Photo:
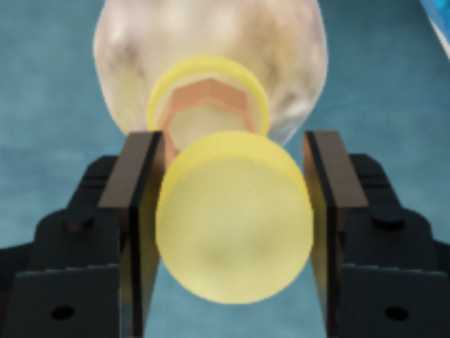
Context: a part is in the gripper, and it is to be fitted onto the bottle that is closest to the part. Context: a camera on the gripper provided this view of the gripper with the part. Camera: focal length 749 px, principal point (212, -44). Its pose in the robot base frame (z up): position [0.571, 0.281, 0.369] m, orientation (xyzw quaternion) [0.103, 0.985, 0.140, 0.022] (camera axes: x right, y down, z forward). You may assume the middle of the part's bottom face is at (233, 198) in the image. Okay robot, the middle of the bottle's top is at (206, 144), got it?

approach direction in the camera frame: [0.01, -0.28, 0.96]
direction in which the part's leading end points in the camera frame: [0.01, -0.13, 0.99]
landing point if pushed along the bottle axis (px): (232, 141)
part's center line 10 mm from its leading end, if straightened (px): (234, 230)
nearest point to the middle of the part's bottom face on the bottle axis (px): (204, 202)

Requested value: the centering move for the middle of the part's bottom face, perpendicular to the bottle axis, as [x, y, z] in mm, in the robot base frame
[5.9, -0.4, 0.0]

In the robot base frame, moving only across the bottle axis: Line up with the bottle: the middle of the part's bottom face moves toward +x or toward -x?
+x

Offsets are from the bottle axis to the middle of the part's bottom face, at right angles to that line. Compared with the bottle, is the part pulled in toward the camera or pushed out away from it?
Pulled in

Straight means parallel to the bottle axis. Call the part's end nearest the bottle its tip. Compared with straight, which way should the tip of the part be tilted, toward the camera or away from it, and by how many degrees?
Toward the camera, 8.5°

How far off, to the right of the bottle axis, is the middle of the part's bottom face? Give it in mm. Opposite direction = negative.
6

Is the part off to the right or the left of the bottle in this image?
The right

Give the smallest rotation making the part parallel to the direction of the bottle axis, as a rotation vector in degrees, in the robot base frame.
[-8, 2, 0]
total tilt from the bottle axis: 8.5°
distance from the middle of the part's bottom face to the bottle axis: 6 mm
